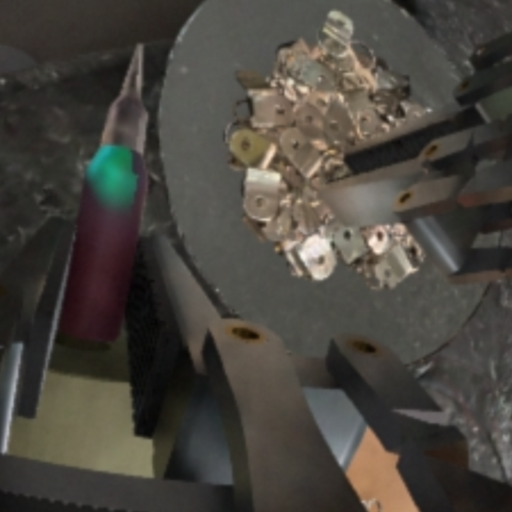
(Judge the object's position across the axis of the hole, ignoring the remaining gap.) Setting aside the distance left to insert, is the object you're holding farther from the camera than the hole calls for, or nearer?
Nearer
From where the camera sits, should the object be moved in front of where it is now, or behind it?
behind
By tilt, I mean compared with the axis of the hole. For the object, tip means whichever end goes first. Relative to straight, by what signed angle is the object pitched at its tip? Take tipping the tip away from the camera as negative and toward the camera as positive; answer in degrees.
+6°
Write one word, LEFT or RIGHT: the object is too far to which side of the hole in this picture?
RIGHT
